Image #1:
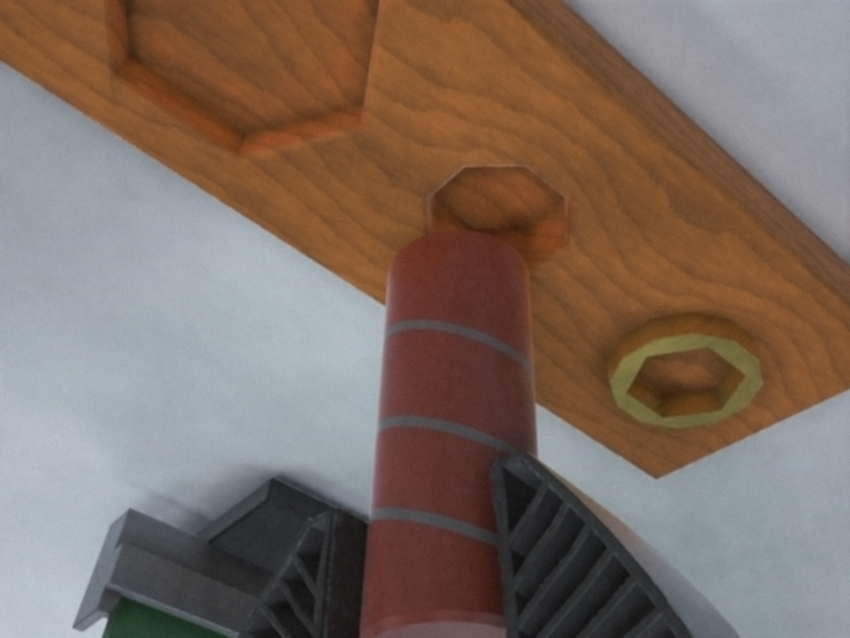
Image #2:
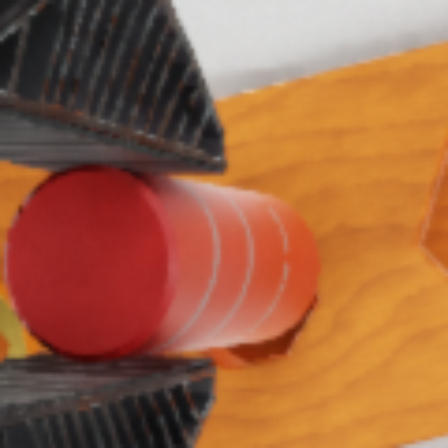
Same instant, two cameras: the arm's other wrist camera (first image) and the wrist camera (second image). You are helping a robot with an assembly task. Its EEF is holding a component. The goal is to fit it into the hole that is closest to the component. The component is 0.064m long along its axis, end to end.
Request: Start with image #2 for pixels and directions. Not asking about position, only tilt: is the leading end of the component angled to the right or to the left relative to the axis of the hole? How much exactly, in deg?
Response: 5° right
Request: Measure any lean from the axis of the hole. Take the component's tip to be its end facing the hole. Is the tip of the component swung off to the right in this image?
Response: Yes.
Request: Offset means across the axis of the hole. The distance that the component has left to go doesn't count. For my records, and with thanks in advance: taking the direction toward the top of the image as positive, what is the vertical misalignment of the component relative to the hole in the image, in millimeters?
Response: +3.5 mm
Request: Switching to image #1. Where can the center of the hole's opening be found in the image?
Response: x=496, y=225
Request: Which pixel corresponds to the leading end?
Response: x=458, y=275
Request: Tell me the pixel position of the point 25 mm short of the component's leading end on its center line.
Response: x=456, y=396
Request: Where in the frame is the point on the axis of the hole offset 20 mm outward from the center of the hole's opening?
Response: x=492, y=301
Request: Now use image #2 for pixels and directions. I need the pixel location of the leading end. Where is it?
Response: x=250, y=267
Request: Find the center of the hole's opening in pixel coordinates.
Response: x=239, y=288
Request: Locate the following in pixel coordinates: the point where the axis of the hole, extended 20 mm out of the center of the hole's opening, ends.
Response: x=211, y=289
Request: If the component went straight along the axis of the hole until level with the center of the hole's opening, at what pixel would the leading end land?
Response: x=271, y=268
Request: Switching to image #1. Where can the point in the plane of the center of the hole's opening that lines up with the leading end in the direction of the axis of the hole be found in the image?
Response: x=463, y=212
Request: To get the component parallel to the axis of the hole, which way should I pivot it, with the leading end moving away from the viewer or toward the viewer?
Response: away
